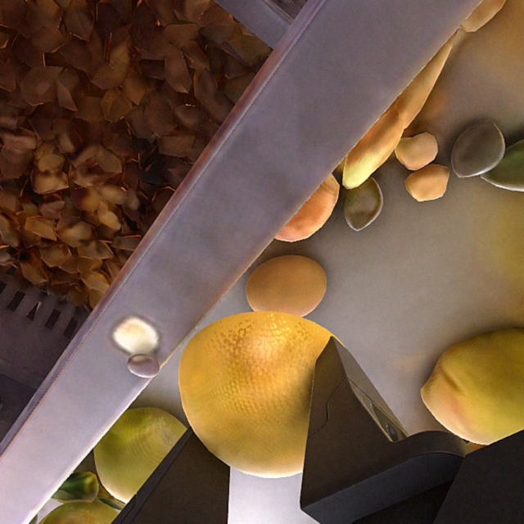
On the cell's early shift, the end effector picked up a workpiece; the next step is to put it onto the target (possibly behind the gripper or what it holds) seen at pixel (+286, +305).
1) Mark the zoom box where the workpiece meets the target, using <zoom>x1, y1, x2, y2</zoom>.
<zoom>140, 210, 440, 510</zoom>
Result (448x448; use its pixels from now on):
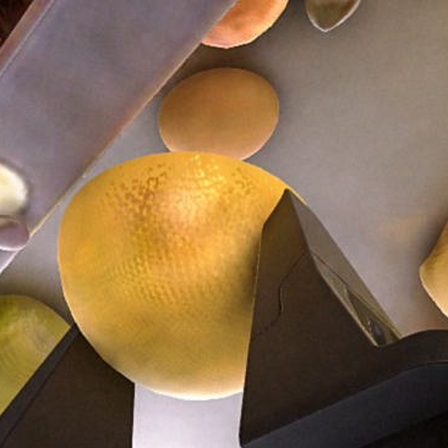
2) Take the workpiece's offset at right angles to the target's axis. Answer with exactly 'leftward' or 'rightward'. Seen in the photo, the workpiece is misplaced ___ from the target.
leftward
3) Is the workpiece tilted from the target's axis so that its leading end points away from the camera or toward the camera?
Toward
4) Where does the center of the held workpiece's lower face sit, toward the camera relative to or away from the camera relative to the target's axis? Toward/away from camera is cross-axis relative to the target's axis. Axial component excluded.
Away
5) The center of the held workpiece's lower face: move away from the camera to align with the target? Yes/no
No
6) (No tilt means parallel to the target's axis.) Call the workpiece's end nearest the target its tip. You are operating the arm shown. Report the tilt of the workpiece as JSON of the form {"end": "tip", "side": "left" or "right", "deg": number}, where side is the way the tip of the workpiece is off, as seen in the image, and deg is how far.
{"end": "tip", "side": "left", "deg": 3}
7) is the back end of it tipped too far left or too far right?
right
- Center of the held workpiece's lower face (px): (186, 253)
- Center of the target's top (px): (218, 143)
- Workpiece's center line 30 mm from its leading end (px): (192, 375)
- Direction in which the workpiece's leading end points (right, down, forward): [-0.03, -0.60, 0.80]
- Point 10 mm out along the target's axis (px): (219, 168)
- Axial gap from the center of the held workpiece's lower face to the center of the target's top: 35 mm
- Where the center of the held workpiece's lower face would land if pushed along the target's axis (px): (189, 154)
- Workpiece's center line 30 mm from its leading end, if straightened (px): (183, 369)
